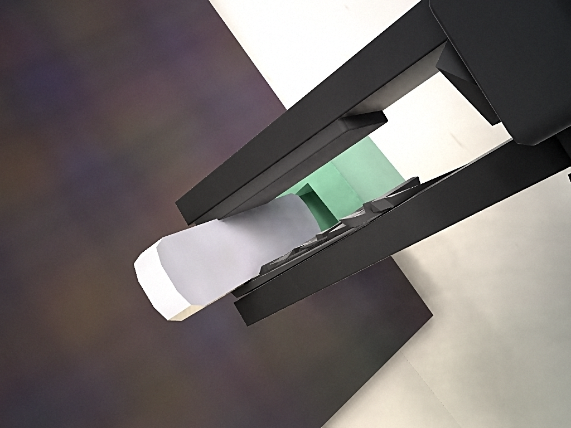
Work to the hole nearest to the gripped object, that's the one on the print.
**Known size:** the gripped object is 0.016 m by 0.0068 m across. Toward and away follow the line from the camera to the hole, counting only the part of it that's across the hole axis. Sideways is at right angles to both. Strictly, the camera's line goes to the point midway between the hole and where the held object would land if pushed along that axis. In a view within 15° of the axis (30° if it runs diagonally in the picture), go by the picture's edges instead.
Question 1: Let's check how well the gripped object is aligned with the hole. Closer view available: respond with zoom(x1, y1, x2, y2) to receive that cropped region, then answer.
zoom(160, 90, 390, 320)
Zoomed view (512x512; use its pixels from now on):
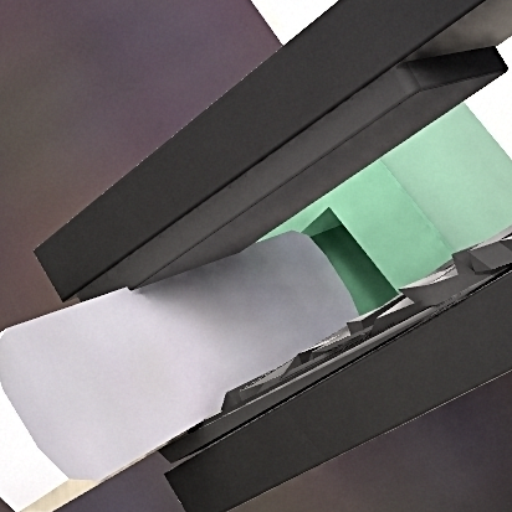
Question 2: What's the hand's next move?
Swing the gripped object's tail end 3° away from the camera, pivoting on its leading end. Turn it 7° counterclockwise, as seen from its tail end. Then push it straight in.
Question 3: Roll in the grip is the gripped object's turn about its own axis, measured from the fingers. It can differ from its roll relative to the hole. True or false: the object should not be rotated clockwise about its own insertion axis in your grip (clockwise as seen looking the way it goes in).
False
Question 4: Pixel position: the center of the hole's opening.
(346, 276)
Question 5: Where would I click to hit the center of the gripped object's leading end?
(318, 286)
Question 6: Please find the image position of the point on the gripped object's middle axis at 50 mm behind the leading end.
(137, 370)
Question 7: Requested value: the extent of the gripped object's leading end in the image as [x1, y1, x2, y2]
[275, 233, 363, 339]
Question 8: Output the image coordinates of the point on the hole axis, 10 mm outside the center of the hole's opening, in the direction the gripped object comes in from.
(317, 290)
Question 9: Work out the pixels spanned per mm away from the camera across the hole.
6.3
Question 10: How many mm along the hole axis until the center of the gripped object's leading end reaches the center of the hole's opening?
8 mm
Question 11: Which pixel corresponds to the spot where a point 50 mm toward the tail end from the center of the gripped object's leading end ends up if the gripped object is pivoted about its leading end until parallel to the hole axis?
(121, 380)
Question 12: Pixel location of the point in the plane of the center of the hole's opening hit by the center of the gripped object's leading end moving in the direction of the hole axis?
(343, 275)
